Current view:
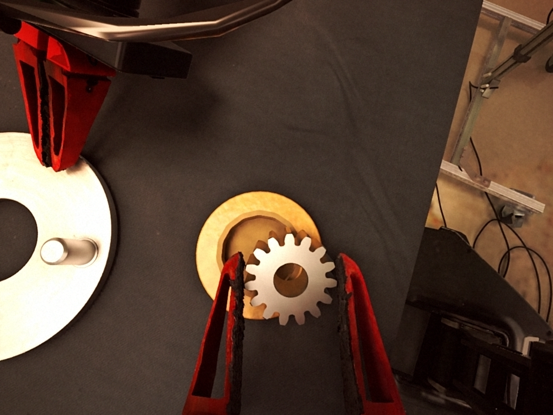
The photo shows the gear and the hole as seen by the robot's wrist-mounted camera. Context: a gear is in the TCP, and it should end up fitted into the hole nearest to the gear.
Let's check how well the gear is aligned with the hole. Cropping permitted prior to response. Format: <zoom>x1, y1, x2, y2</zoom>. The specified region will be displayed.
<zoom>170, 150, 400, 380</zoom>
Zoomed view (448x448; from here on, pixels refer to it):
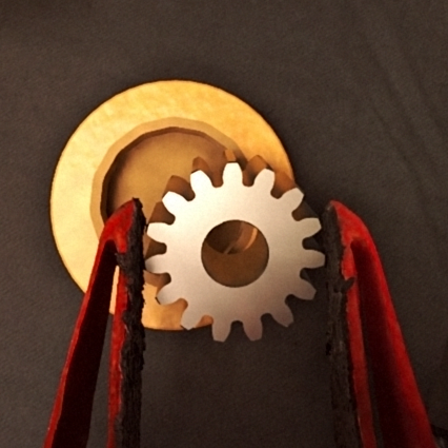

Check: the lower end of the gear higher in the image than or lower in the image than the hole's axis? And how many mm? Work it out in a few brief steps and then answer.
Bottom at (229, 226), hole at (174, 200)
Gap along the axis ≈ 10.1 mm
Pushed straight in, it lands at (227, 226)
Its miss has a component of 26.0 px toward the bottom of the picture
Scale that way ≈ 3.48 px/mm
Offset = 26.0 / 3.48 = 7.5 mm
So: Lower, 7.5 mm

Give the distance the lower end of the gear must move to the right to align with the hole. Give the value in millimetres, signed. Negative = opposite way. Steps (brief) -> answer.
Bottom at (229, 226), hole at (174, 200)
Gap along the axis ≈ 10.1 mm
Pushed straight in, it lands at (227, 226)
Its miss has a component of 52.9 px to the right
Scale that way ≈ 3.41 px/mm
Offset = 52.9 / 3.41 = 15.5 mm
So: -15.5

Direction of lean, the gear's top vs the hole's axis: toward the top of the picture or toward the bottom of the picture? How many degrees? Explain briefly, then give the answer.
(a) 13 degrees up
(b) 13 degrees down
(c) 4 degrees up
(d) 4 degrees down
Bottom at (229, 226)
20 mm back along its center line: (233, 247)
If it were straight, that would be at (235, 228)
The difference has a component of 19.3 px toward the bottom of the picture
At about 4.29 px/mm, that's 19.3 / 4.29 = 4.5 mm
Its top leans asin(4.5 / 20) = 13° that way, so its bottom points toward the top of the picture
So: b

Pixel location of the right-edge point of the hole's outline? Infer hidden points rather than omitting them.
(248, 200)

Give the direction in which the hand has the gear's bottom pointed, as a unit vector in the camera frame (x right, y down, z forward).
[-0.01, -0.04, 1.00]

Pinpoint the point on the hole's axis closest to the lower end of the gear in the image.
(173, 199)
